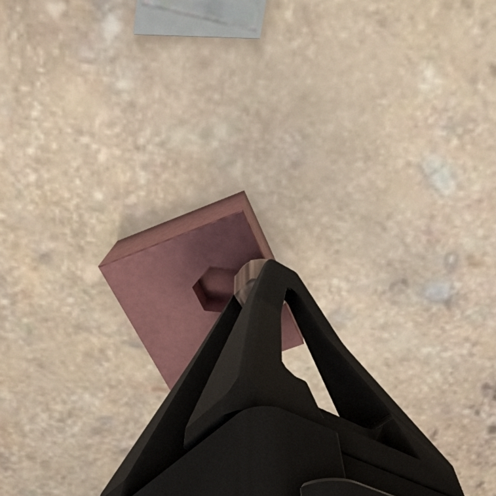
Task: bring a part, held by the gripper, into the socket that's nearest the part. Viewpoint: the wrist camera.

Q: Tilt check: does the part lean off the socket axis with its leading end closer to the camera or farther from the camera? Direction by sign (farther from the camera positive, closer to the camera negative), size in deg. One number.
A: -15

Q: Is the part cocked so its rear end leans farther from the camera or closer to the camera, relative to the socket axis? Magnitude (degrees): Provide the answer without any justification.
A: farther, 15°

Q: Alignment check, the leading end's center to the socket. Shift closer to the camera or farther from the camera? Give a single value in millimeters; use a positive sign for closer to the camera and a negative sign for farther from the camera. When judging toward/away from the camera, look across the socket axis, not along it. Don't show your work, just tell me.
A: -16.6

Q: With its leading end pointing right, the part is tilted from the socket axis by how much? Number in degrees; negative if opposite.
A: -3
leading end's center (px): (260, 275)
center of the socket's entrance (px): (221, 290)
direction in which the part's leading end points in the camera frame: [-0.03, -0.50, 0.87]
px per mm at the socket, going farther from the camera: 1.9

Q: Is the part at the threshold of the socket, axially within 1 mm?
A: no
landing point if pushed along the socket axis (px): (260, 259)
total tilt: 15°
